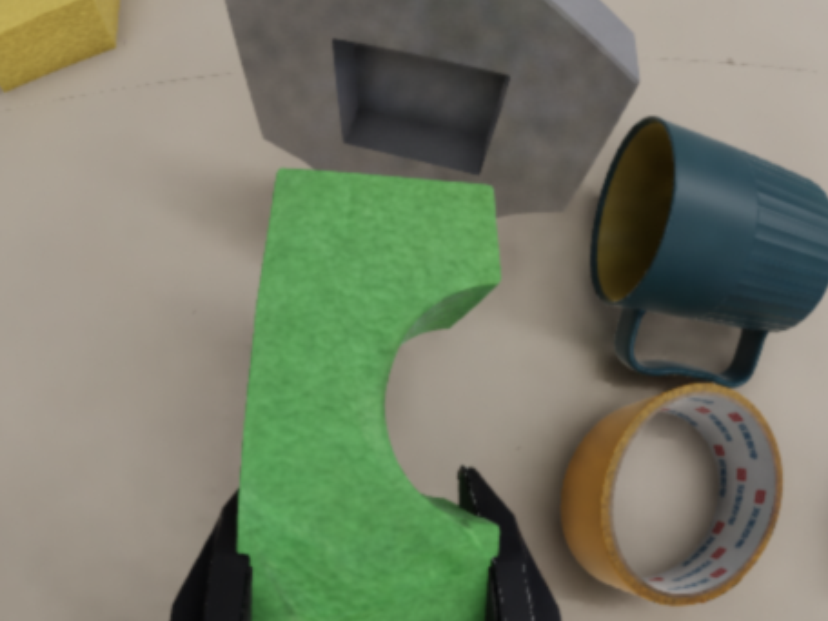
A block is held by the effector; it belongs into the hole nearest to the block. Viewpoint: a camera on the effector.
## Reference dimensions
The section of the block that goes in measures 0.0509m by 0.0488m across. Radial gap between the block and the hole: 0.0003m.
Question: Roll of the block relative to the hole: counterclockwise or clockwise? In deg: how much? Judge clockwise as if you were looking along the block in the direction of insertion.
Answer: 5° clockwise
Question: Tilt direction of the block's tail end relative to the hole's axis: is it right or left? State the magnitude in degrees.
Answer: 14° right
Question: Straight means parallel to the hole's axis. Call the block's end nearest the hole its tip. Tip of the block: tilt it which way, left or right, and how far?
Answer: 14° to the right
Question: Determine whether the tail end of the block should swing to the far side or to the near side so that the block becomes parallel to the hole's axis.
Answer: Near side
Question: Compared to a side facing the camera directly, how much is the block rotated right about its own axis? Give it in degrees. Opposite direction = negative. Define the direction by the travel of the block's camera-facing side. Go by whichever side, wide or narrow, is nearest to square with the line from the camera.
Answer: 3
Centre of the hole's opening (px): (414, 113)
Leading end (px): (378, 219)
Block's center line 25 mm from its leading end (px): (373, 308)
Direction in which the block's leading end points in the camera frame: [0.04, -0.88, 0.46]
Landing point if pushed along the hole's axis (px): (413, 113)
